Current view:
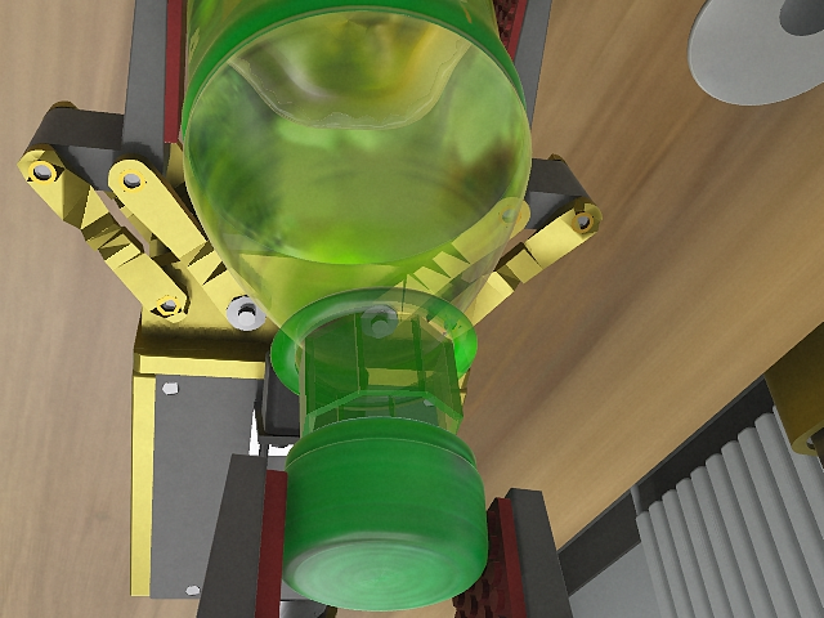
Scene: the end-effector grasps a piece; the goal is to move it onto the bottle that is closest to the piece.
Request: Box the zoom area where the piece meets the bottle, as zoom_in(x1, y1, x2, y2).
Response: zoom_in(190, 290, 500, 600)
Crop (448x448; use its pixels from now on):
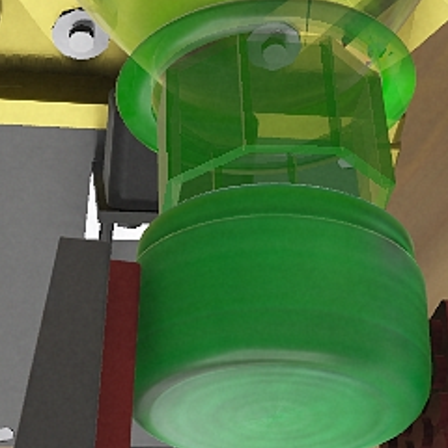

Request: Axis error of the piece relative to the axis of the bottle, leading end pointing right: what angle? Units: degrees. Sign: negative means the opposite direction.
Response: 4

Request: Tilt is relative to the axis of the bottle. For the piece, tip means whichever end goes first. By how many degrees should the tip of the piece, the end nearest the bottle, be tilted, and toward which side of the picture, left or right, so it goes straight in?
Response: 4° to the left

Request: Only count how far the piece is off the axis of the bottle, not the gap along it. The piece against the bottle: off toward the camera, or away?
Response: away

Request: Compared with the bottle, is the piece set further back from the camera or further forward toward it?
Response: Further back
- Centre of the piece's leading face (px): (276, 254)
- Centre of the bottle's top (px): (276, 206)
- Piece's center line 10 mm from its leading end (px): (275, 345)
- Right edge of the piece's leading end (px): (414, 251)
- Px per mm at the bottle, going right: 9.9
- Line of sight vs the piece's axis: 61 degrees
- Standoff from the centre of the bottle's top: 4 mm
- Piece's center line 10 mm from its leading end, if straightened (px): (283, 346)
